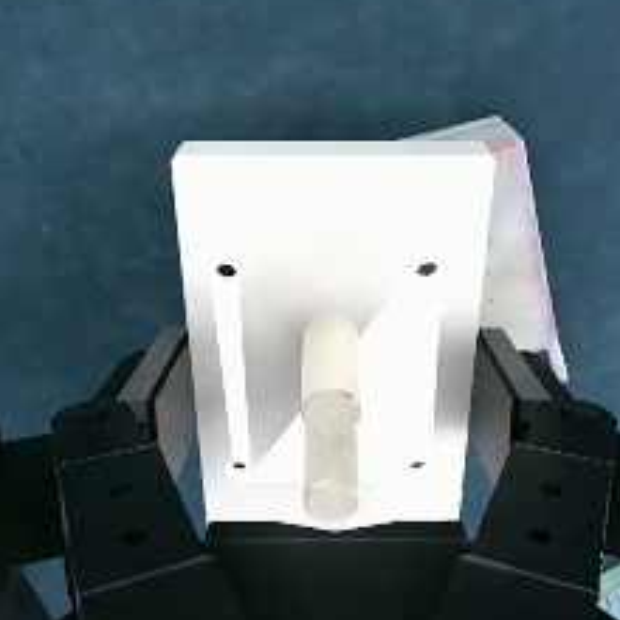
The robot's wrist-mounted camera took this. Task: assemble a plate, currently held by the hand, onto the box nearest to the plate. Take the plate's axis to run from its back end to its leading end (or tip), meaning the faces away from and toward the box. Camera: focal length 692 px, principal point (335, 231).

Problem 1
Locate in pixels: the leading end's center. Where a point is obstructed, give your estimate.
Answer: (332, 352)

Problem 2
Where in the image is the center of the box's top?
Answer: (449, 296)

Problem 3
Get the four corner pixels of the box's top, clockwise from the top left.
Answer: (311, 194), (528, 136), (569, 385), (384, 428)

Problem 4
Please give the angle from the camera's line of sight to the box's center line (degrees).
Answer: 32°

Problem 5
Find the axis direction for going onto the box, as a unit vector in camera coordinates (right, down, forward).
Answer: [-0.02, -0.42, 0.91]

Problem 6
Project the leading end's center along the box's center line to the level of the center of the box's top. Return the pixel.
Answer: (330, 297)

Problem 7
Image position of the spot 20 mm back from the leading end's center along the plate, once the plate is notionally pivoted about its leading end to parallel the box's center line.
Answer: (334, 411)

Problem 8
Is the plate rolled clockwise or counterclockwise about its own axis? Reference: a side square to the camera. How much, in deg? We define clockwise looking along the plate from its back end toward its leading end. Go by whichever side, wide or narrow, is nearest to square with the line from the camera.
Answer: 0°

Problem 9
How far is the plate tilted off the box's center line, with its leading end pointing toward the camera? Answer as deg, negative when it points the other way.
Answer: -1

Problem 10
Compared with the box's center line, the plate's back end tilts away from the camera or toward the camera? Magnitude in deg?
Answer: Toward, 1°

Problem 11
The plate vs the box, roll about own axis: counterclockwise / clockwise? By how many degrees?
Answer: Clockwise, 16°

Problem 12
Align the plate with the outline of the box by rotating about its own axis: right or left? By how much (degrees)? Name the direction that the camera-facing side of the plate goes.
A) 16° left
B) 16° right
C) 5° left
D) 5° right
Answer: A

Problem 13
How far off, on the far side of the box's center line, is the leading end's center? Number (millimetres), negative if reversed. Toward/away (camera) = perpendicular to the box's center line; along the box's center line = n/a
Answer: -6.2
